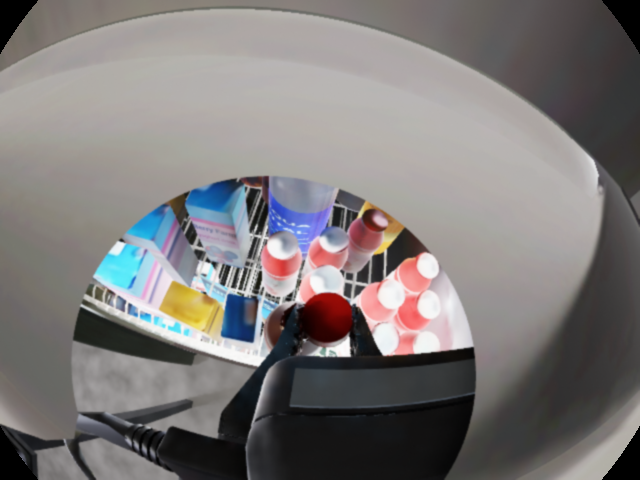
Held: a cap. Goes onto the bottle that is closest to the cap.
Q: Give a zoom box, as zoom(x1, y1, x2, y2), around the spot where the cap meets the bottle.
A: zoom(250, 230, 380, 360)
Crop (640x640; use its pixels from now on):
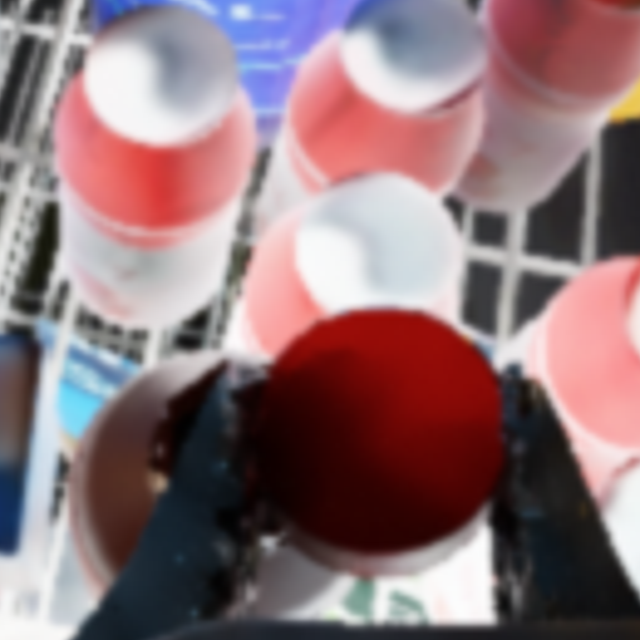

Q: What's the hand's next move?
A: Swing the cap's tail end 11 deg to the right, pivoting on its leading end. Shift the cap 14.4 mm to the left and 3.3 mm toward the top of the picture. Then push it straight on.
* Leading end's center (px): (379, 454)
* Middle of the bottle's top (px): (249, 445)
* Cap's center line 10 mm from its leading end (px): (380, 437)
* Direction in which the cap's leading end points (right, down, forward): [0.01, 0.50, 0.87]

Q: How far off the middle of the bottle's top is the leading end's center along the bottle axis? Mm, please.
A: Hard to tell from nearly end-on: about 0 to 17 mm. A side view would settle it.
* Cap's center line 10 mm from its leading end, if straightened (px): (397, 437)
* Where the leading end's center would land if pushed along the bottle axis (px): (358, 474)
